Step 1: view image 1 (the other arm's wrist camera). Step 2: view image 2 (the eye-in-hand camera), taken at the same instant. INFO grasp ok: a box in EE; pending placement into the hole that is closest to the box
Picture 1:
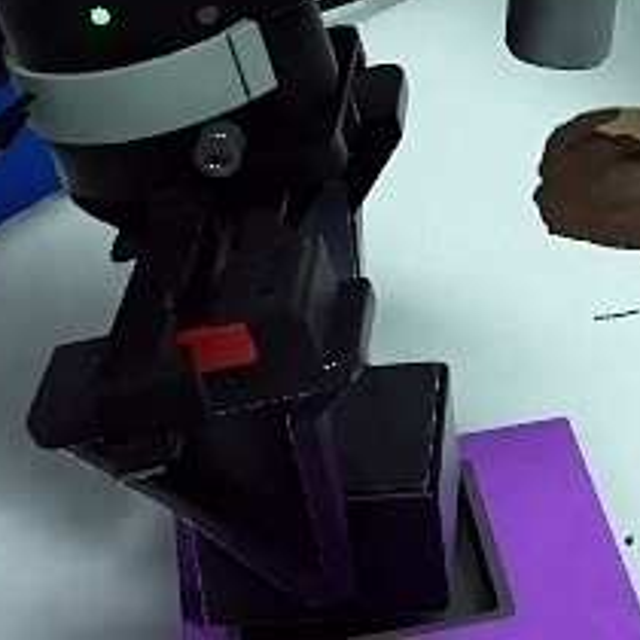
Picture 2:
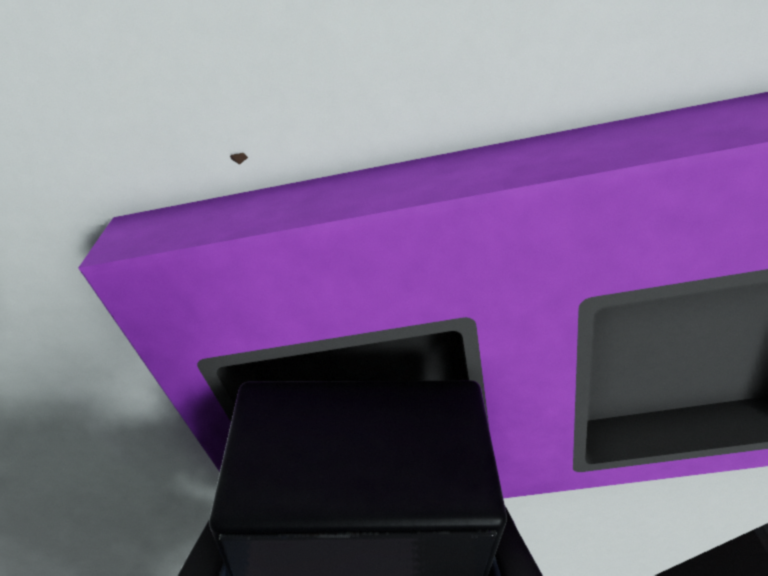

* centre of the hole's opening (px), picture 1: [359, 556]
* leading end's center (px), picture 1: [339, 547]
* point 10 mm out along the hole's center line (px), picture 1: [355, 518]
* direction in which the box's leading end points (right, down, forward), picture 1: [0.05, 0.93, 0.36]
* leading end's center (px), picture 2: [361, 448]
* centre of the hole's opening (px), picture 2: [363, 429]
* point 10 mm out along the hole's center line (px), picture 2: [362, 468]
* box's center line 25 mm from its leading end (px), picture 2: [360, 561]
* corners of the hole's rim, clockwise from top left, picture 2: [213, 368], [461, 329], [483, 477], [291, 502]
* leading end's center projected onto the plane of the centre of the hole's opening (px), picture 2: [361, 440]
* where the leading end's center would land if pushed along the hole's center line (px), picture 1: [340, 556]
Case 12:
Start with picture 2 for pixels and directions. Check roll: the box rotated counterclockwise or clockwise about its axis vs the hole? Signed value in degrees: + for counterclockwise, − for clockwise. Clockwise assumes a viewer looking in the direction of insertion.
-12
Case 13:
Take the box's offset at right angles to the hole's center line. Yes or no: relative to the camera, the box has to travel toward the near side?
Yes
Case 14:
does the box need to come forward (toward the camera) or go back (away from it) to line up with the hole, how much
forward, 4 mm
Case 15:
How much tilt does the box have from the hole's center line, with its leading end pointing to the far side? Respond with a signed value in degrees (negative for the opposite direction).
-1
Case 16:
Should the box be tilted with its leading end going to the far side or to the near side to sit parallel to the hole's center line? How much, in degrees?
far side, 1°
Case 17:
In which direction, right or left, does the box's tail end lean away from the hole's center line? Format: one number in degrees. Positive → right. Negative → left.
0
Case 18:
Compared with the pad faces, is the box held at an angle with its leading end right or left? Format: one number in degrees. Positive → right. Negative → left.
0
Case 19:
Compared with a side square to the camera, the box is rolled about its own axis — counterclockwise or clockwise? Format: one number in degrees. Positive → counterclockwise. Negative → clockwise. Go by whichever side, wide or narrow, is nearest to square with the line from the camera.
1
